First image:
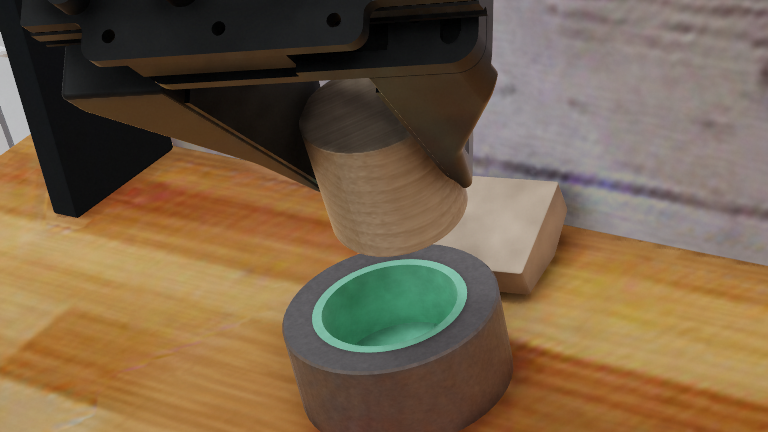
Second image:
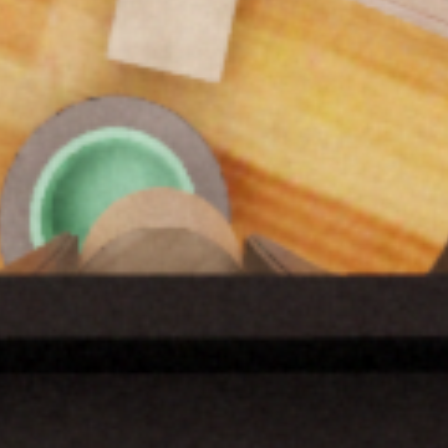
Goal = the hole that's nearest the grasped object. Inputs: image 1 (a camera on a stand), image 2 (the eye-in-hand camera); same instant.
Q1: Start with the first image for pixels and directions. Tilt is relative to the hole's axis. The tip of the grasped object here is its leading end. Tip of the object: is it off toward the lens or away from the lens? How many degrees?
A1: Away from the lens, 9°
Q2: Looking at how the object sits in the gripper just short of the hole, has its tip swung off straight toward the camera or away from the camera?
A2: Its tip has swung 9° away from the camera.
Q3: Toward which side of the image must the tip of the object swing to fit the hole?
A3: Left
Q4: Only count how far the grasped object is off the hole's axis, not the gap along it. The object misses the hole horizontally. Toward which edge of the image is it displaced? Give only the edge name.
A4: right
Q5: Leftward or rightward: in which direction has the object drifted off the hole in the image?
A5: Rightward
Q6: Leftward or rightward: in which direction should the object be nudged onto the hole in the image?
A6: Leftward
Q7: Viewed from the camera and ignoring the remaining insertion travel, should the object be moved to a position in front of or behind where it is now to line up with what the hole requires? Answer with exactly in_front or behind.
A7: behind
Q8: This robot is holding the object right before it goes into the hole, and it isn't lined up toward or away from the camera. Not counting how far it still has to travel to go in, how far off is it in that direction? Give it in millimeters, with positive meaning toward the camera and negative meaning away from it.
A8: +11.1 mm
